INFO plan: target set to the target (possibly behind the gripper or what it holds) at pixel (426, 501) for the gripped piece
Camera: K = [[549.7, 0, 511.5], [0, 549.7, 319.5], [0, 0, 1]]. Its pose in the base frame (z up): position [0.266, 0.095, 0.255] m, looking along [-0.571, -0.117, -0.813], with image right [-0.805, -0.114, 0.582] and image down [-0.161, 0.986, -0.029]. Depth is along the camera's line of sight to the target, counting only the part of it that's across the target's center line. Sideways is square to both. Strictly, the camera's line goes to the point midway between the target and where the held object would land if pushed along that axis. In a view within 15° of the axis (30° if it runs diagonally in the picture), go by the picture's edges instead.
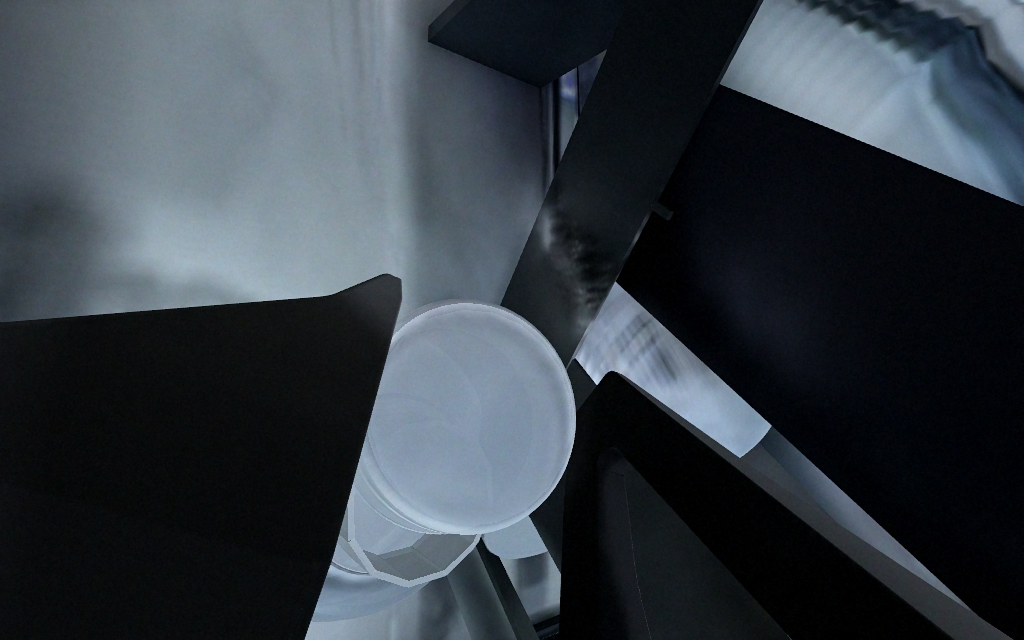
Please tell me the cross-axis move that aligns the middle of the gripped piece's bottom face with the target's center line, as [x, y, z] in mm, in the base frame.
[-5.5, 19.3, 0.0]

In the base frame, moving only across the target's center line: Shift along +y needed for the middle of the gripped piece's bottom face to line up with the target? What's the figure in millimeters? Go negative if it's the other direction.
19.3

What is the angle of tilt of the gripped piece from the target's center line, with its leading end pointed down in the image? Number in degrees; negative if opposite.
6

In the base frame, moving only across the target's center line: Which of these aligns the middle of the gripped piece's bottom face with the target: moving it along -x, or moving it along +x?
-x

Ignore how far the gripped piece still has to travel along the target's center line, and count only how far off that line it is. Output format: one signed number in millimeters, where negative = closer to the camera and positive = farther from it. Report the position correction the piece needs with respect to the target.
11.0

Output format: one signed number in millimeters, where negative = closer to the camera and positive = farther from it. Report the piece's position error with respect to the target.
-11.0

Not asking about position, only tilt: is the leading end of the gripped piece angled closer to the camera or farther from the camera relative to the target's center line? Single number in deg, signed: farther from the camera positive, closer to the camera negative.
15

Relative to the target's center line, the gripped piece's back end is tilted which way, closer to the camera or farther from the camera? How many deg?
closer, 15 degrees

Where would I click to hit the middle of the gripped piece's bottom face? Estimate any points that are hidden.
(447, 420)

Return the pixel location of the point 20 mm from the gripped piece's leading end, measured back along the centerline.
(482, 411)

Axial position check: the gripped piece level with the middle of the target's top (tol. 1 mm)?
no

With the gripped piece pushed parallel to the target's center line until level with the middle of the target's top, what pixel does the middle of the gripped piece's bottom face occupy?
(415, 412)

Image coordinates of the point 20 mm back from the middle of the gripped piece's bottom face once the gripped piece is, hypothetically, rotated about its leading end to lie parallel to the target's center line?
(504, 434)
